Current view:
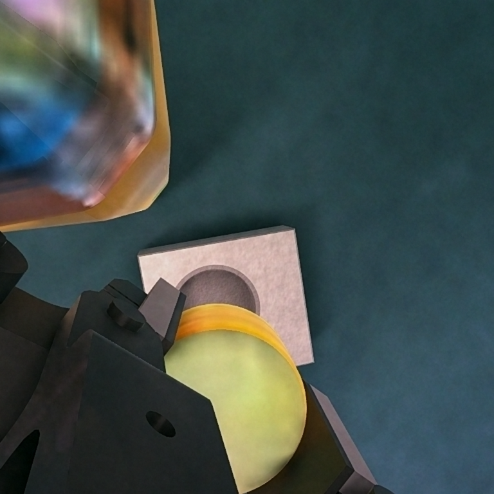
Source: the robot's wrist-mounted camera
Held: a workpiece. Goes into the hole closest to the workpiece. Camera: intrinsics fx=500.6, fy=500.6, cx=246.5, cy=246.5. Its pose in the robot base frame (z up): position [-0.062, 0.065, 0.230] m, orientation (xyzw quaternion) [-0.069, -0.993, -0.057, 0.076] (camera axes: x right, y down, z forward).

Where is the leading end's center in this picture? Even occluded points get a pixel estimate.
(216, 376)
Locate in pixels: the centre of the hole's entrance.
(215, 310)
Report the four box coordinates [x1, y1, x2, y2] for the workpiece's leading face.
[141, 303, 289, 448]
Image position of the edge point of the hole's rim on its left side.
(173, 311)
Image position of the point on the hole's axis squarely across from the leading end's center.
(260, 416)
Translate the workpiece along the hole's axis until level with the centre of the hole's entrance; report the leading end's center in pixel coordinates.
(191, 288)
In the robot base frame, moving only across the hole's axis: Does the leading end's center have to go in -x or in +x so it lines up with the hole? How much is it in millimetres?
-x, 8.4 mm
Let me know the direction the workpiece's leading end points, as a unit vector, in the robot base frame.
[-0.07, 0.03, -1.00]
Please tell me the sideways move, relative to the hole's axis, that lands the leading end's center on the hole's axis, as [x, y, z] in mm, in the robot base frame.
[-8.4, 10.8, 0.0]
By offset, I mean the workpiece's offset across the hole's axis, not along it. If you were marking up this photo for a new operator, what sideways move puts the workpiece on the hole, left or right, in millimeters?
Right, 9.7 mm
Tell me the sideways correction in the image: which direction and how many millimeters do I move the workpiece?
Right, 9.7 mm
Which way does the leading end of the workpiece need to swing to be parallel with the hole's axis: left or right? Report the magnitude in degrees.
Left, 4.1°
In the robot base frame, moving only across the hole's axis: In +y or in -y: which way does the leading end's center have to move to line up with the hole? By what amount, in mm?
+y, 10.8 mm
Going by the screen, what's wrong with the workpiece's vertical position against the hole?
It's high
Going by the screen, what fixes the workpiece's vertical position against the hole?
Bring it lower
